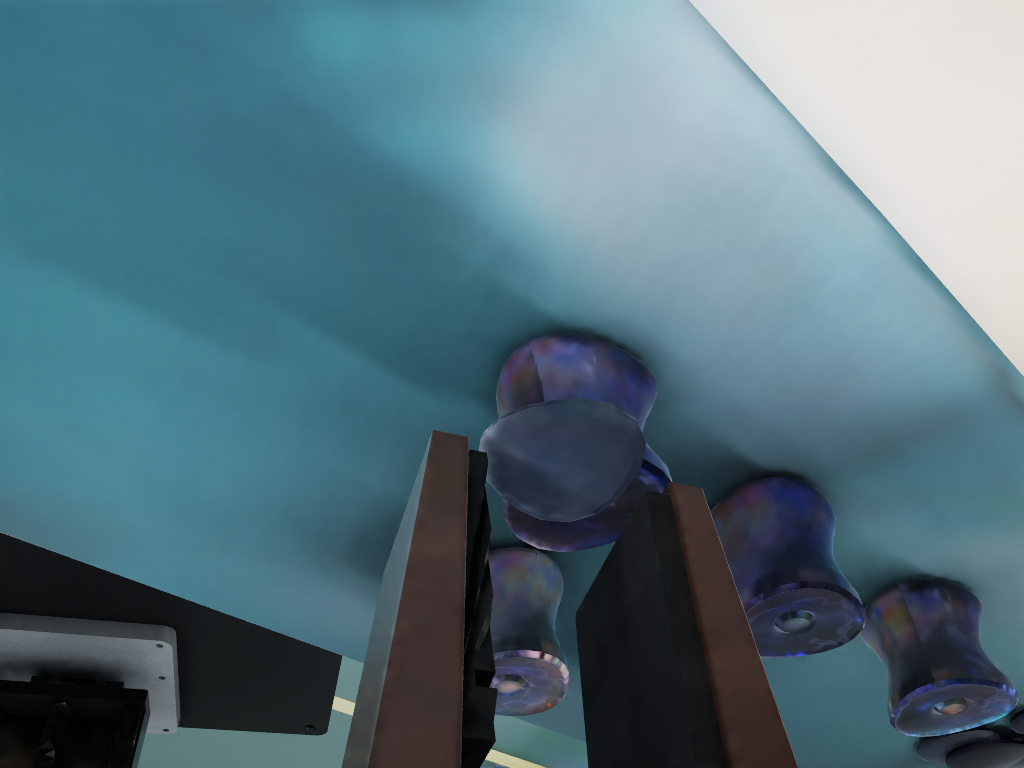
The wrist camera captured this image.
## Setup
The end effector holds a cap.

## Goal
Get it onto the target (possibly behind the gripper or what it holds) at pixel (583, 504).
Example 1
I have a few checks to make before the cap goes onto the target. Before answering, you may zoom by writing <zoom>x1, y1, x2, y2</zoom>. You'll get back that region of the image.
<zoom>380, 250, 760, 630</zoom>
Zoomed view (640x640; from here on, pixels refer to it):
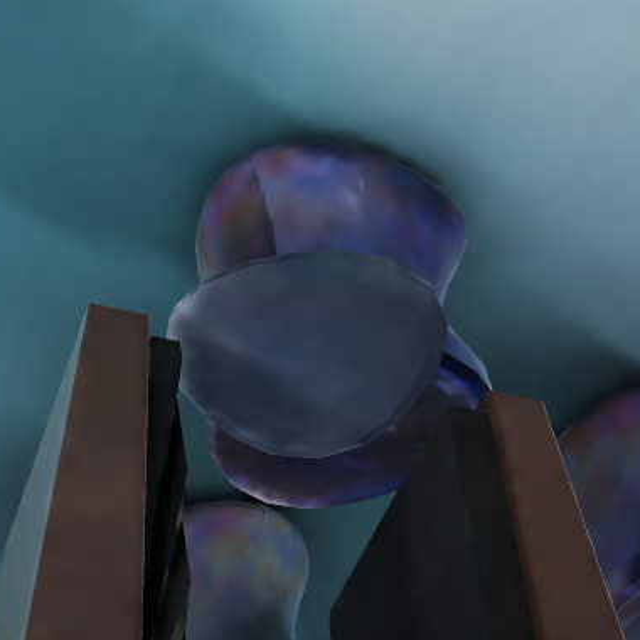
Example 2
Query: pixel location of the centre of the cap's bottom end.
[306, 348]
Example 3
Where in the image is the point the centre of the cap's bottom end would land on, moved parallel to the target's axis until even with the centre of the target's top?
[304, 327]
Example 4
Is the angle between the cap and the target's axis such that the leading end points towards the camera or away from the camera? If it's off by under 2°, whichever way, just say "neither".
away
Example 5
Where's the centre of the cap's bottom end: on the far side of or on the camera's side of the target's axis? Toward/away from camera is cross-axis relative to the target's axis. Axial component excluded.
camera's side
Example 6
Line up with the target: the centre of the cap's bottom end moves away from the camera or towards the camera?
away
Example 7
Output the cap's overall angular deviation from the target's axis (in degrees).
6.9°
